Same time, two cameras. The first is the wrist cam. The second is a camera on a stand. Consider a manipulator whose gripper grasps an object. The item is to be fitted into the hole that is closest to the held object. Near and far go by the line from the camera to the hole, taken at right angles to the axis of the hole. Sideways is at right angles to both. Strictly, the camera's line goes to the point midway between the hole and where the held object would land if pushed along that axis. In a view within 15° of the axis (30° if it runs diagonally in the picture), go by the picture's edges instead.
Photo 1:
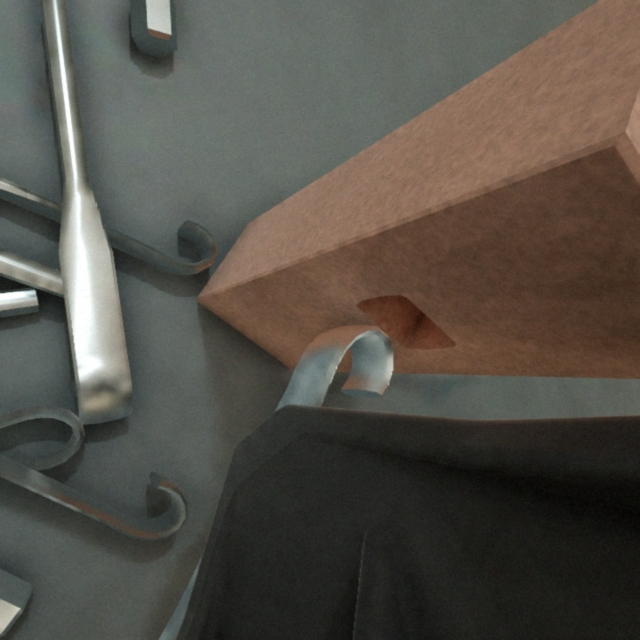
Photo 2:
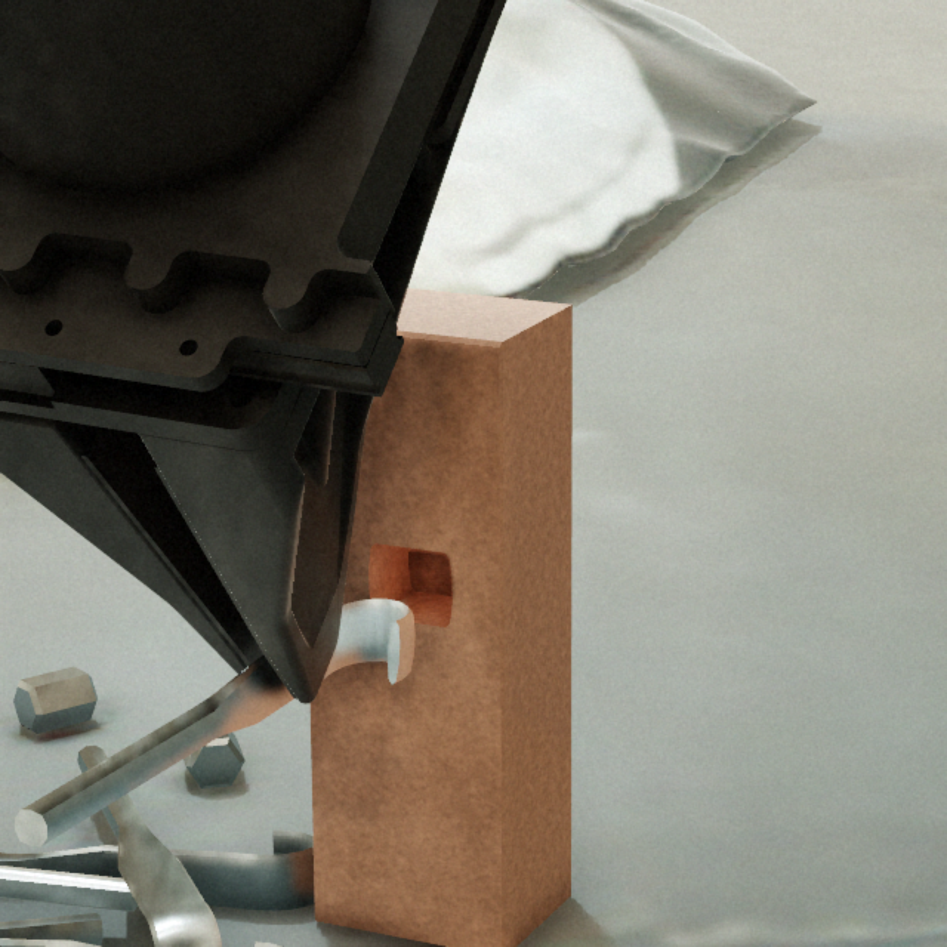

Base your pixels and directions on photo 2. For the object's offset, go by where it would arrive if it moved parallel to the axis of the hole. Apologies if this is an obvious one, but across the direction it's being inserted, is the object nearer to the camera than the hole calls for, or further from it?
further

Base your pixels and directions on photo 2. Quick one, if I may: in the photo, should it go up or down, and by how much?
Up, 4.6 mm

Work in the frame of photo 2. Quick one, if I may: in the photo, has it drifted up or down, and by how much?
Down, 4.6 mm

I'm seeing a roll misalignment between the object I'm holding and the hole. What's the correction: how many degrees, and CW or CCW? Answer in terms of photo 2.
3° CCW
